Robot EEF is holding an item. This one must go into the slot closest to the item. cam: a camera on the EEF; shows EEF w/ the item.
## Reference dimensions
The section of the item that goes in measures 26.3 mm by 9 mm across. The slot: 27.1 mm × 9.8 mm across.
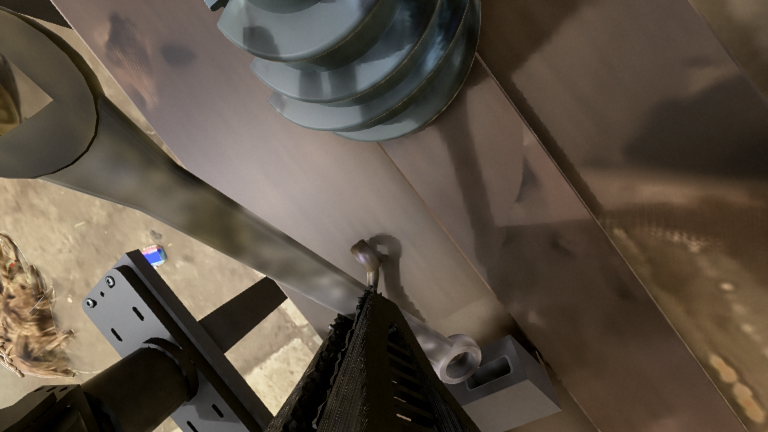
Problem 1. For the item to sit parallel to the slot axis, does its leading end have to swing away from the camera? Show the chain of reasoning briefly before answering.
Leading end at (470, 366)
50 mm back along its center line: (410, 332)
If it were straight, that would be at (413, 320)
The difference has a component of 4.3 px toward the camera
At about 1.44 px/mm, that's 4.3 / 1.44 = 3.0 mm
Its rear end leans asin(3.0 / 50) = 3° that way, so its leading end points away from the camera
Answer: No
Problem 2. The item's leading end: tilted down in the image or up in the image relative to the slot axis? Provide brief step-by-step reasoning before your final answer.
Leading end at (470, 366)
50 mm back along its center line: (410, 332)
If it were straight, that would be at (413, 320)
The difference has a component of 11.7 px down in the image
At about 2.17 px/mm, that's 11.7 / 2.17 = 5.4 mm
Its rear end leans asin(5.4 / 50) = 6° that way, so its leading end points up in the image
Answer: Up
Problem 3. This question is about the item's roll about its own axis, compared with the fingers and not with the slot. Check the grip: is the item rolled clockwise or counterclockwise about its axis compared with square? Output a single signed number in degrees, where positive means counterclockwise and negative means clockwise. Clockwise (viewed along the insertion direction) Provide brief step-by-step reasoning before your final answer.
Across its leading end, its midline runs from (463, 374) to (477, 358)
Square in the fingers, that would run from (461, 371) to (479, 361)
So it's rolled about 19° counterclockwise
Answer: 19
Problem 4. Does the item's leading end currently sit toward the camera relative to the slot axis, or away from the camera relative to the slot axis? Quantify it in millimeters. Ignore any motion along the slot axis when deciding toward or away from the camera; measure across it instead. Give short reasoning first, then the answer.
Leading end at (470, 366), slot at (487, 373)
Gap along the axis ≈ 15.5 mm
Pushed straight in, it lands at (485, 378)
Its miss has a component of 1.4 px toward the camera
Scale that way ≈ 1.66 px/mm
Offset = 1.4 / 1.66 = 0.8 mm
Answer: Toward, 0.8 mm
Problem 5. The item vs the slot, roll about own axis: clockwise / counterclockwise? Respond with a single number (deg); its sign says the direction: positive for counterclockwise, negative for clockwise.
20
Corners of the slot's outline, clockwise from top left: (465, 373), (505, 355), (512, 372), (469, 390)
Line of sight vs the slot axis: 36°
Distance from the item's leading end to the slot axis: 3.4 mm
